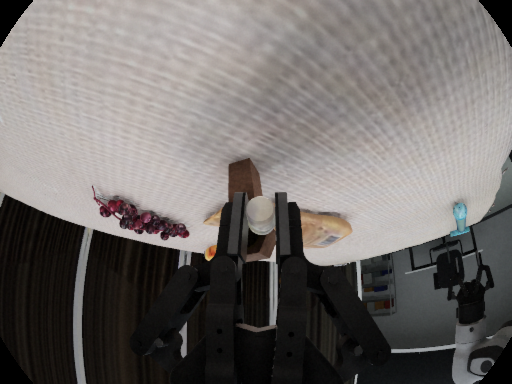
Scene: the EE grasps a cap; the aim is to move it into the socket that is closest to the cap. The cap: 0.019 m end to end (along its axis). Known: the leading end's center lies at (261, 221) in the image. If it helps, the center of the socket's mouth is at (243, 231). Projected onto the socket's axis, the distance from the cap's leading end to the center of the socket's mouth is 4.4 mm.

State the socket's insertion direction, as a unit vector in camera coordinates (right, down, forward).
[0.33, 0.43, 0.84]

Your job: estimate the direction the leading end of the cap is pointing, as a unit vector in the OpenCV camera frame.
[0.08, 0.52, 0.85]

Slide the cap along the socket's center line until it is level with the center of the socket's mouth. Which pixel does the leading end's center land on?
(263, 223)

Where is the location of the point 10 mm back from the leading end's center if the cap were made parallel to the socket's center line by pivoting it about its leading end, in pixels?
(256, 216)

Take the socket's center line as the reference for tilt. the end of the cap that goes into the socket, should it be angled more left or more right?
right

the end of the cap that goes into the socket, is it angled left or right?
left

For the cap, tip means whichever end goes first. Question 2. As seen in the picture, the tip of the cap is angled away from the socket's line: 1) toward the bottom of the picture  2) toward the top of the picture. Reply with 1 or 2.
1

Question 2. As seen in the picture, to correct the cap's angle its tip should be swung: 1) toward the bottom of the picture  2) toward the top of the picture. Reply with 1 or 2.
2

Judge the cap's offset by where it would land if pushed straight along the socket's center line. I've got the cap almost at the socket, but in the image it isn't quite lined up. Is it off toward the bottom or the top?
top

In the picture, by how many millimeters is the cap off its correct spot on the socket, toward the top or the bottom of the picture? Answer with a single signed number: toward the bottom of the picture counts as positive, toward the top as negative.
-4.1 mm
